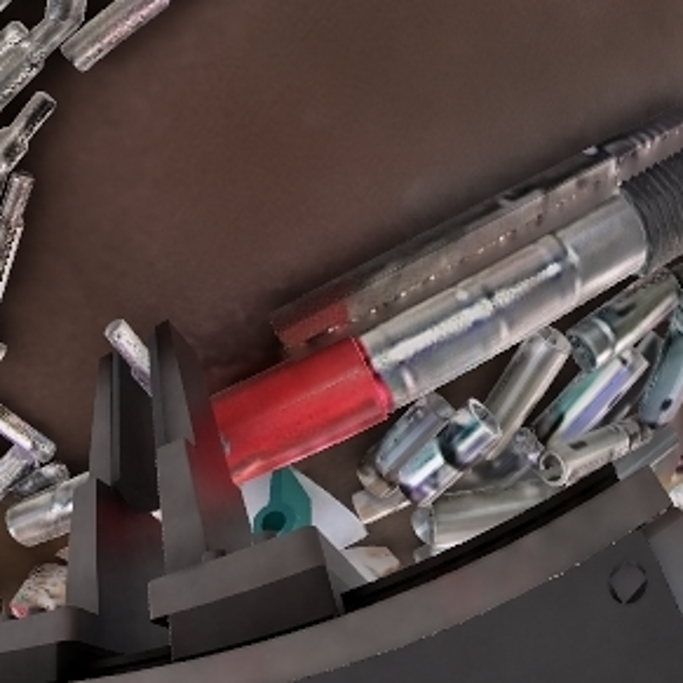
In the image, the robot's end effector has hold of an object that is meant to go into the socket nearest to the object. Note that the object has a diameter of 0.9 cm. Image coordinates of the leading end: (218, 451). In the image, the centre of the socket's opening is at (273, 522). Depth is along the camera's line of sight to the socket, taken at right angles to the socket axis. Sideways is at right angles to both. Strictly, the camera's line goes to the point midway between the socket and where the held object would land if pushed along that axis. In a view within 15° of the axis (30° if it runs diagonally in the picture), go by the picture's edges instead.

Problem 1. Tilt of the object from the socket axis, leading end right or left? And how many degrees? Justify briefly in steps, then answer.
Leading end at (218, 451)
50 mm back along its center line: (126, 341)
If it were straight, that would be at (128, 342)
The difference has a component of 1.1 px left
At about 3.94 px/mm, that's 1.1 / 3.94 = 0.3 mm
Its back end leans asin(0.3 / 50) = 0° that way
So: 0°
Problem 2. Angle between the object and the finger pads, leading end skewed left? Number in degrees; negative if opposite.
1
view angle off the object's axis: 46°
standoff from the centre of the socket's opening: 46.8 mm
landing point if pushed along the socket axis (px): (273, 517)
